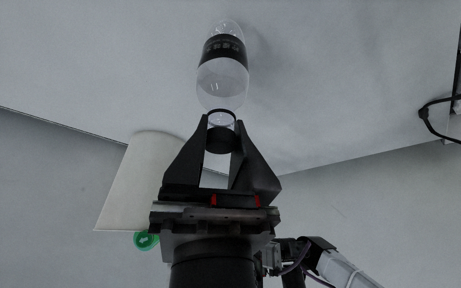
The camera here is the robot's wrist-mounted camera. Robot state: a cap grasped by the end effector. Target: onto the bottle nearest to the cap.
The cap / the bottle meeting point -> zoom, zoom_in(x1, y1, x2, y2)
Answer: zoom_in(180, 90, 280, 190)
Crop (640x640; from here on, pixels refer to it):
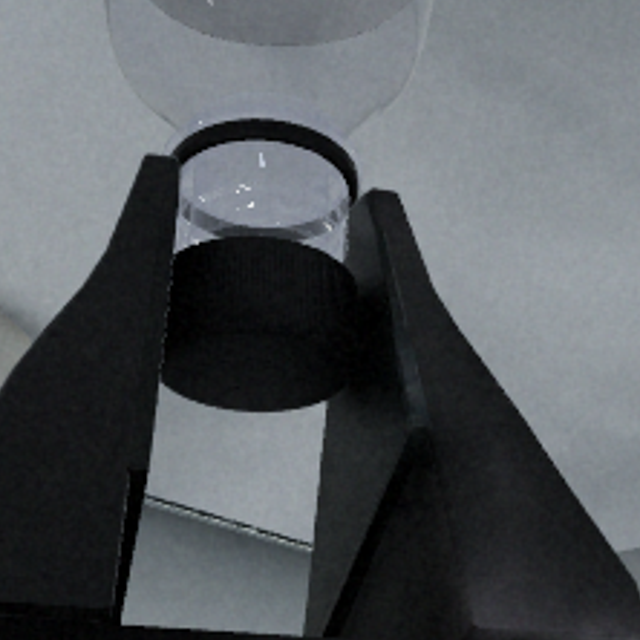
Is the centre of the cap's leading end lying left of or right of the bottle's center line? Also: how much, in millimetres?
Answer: 0.0 mm
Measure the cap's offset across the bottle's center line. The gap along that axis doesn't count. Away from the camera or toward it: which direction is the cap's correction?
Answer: Away from the camera.
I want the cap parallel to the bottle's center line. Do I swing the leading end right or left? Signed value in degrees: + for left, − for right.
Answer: 0
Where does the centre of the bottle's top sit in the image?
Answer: x=257, y=264
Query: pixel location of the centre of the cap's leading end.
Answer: x=256, y=289
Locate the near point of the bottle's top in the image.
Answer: x=260, y=219
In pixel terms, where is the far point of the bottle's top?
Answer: x=255, y=304
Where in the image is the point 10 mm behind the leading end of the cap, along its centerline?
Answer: x=253, y=349
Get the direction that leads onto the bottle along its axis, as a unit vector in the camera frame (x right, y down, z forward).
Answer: [0.02, -0.89, 0.46]
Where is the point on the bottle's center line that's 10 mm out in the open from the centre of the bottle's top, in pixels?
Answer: x=254, y=322
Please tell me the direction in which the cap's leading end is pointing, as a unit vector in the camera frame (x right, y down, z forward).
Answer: [0.02, -0.89, 0.46]
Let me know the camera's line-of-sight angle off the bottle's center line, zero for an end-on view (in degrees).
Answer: 59 degrees
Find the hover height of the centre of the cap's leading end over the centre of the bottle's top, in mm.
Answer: 5.4 mm
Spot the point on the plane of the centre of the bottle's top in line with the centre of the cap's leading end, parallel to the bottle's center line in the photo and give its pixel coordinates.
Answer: x=258, y=258
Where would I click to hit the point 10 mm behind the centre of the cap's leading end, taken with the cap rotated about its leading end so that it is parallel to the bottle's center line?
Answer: x=253, y=349
